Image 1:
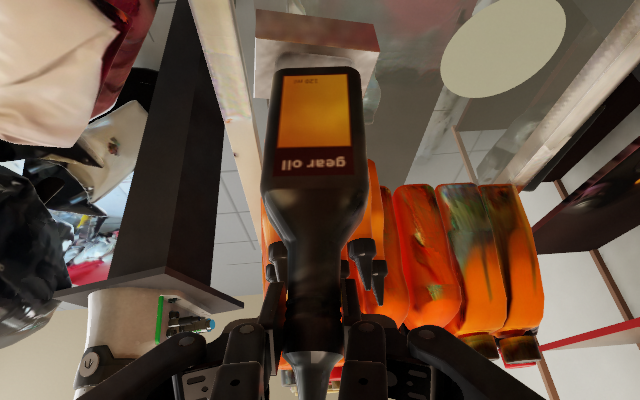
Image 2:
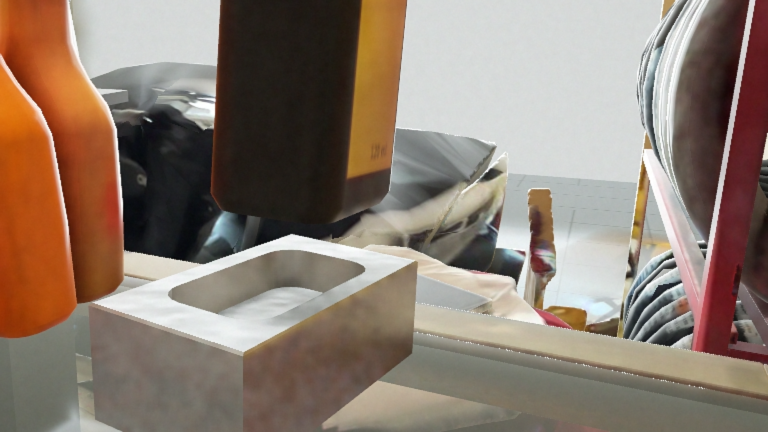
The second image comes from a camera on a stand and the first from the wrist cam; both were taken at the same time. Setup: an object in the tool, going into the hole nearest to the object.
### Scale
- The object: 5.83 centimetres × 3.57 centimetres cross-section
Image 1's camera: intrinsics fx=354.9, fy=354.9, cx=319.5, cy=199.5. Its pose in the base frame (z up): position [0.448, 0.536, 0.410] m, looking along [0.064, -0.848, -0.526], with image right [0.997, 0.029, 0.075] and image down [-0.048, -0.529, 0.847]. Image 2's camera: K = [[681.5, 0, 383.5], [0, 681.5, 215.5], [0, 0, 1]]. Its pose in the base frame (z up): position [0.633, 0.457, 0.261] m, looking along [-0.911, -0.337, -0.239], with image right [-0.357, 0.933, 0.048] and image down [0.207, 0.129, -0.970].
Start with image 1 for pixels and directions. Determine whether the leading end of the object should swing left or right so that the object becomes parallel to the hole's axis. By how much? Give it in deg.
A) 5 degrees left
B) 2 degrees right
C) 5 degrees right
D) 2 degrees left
A

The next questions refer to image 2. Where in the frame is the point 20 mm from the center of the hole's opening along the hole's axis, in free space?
[274, 213]

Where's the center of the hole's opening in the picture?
[273, 279]

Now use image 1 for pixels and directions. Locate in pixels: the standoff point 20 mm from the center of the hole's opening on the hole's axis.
[316, 94]

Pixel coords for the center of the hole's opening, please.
[314, 75]

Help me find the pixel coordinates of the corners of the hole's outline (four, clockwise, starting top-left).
[276, 49], [358, 59], [346, 98], [272, 91]

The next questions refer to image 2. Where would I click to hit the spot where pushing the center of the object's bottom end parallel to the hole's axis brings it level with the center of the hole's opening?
[305, 285]

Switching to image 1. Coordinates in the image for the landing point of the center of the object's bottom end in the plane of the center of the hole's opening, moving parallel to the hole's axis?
[314, 63]

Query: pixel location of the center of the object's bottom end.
[316, 86]

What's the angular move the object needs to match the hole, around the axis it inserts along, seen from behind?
13 degrees clockwise

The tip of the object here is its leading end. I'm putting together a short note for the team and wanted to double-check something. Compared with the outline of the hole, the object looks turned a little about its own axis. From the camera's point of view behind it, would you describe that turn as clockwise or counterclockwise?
Counterclockwise

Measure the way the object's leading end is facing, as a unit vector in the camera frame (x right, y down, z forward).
[0.01, -0.84, 0.54]

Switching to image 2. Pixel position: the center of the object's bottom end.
[307, 204]

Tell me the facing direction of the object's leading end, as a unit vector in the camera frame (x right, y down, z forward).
[-0.09, 0.98, 0.17]

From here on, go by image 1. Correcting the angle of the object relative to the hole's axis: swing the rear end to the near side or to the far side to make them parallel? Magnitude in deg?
1 degree to the far side

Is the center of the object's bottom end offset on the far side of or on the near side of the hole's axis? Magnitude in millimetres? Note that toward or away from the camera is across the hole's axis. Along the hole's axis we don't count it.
10 mm to the near side

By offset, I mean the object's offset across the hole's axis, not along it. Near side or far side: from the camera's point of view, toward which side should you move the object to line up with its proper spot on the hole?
Far side

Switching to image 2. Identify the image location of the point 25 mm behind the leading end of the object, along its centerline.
[314, 115]

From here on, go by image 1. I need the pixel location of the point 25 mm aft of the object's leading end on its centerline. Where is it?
[316, 112]

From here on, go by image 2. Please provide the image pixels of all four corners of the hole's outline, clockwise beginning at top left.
[152, 294], [285, 246], [377, 266], [257, 326]

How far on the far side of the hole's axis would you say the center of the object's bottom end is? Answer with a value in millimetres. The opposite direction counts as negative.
-5

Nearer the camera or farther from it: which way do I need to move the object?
Farther from it.
